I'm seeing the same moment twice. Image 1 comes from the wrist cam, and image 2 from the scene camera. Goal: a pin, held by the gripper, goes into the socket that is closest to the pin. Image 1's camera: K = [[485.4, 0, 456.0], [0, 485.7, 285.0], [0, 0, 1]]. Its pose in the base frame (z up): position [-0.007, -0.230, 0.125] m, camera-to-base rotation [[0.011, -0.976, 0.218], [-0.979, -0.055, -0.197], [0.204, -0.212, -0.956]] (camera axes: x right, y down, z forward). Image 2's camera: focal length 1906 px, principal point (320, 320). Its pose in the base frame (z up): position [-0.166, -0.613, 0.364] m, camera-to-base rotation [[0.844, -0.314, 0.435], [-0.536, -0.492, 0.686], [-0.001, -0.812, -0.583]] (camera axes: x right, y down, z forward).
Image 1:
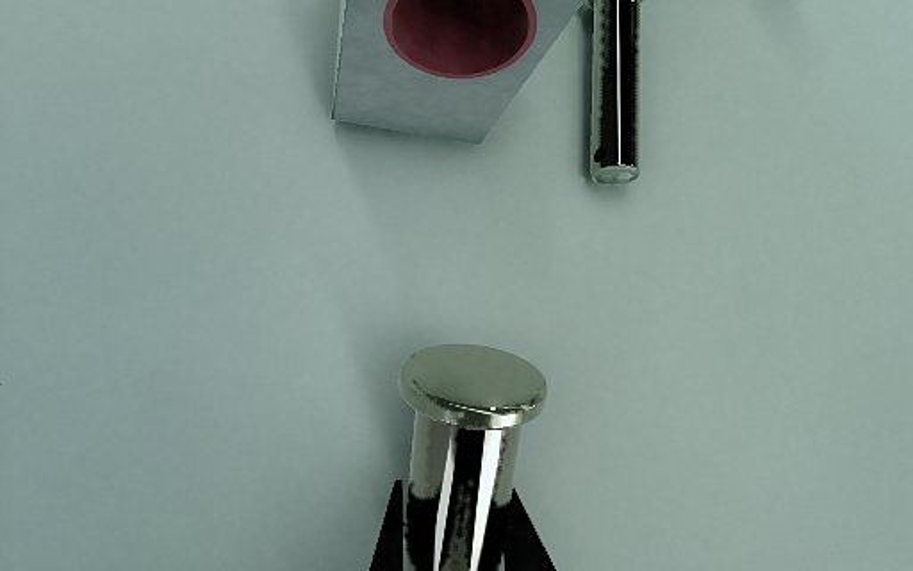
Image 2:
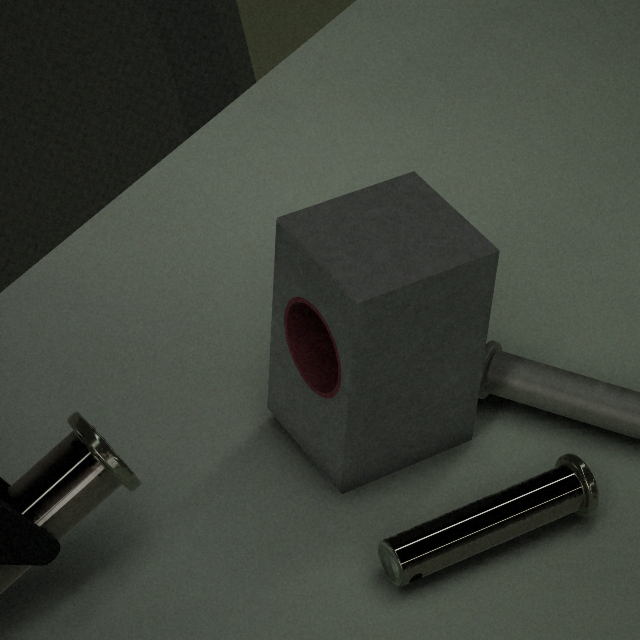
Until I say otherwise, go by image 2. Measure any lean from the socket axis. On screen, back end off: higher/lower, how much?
Lower, 21°

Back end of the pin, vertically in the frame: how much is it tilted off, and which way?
21°, down

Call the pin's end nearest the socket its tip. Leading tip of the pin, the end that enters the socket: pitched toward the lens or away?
Toward the lens

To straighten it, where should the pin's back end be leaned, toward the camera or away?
It should be leaned toward the camera.

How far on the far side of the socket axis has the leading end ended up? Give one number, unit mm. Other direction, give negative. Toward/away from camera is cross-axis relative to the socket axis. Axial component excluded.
-1
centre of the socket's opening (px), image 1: (460, 30)
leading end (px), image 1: (474, 370)
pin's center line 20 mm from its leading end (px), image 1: (462, 467)
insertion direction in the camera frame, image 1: [0.01, -0.98, 0.22]
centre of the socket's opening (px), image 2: (312, 347)
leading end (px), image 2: (110, 446)
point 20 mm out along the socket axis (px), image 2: (251, 370)
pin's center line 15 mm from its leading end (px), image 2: (67, 484)
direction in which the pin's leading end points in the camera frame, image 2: [0.74, -0.66, 0.11]
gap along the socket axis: 66 mm
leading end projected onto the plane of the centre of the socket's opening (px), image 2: (319, 365)
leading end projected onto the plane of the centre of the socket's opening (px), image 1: (475, 46)

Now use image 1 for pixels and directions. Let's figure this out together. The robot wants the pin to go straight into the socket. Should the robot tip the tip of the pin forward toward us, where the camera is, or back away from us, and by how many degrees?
Back away from us, 28 degrees.
